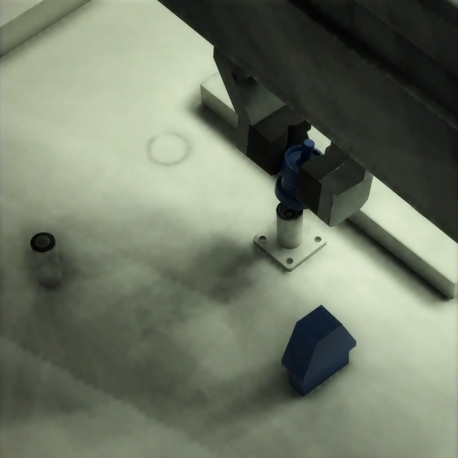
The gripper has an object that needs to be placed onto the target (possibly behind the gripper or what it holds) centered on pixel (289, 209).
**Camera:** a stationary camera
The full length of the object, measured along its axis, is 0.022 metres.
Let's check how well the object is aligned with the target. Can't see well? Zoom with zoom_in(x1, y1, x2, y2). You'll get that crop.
zoom_in(240, 110, 350, 220)
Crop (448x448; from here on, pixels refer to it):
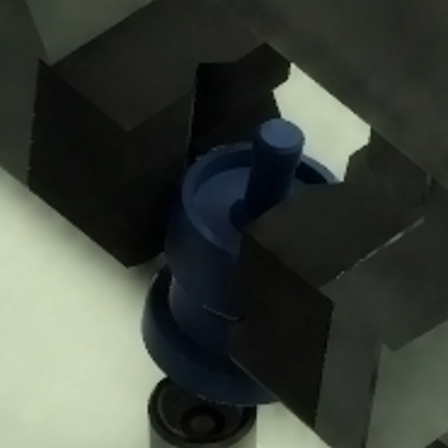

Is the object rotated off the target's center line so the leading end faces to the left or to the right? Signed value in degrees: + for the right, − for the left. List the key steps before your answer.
Leading end at (234, 340)
20 mm back along its center line: (275, 155)
If it were straight, that would be at (233, 169)
The difference has a component of 42.3 px to the right
At about 13.48 px/mm, that's 42.3 / 13.48 = 3.1 mm
Its upper end leans asin(3.1 / 20) = 9° that way, so its leading end points to the left
So: -9

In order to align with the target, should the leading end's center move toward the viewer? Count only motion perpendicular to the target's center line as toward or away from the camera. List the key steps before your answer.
Leading end at (234, 340), target at (202, 404)
Gap along the axis ≈ 2.1 mm
Pushed straight on, it lands at (234, 357)
Its miss has a component of 46.3 px away from the viewer
Scale that way ≈ 10.13 px/mm
Offset = 46.3 / 10.13 = 4.6 mm
So: yes

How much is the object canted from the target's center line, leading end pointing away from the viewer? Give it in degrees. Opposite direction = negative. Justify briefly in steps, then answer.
Leading end at (234, 340)
20 mm back along its center line: (275, 155)
If it were straight, that would be at (233, 169)
The difference has a component of 15.2 px away from the viewer
At about 10.18 px/mm, that's 15.2 / 10.18 = 1.5 mm
Its upper end leans asin(1.5 / 20) = 4° that way, so its leading end points toward the viewer
So: -4
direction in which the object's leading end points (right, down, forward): [-0.12, 0.67, 0.73]
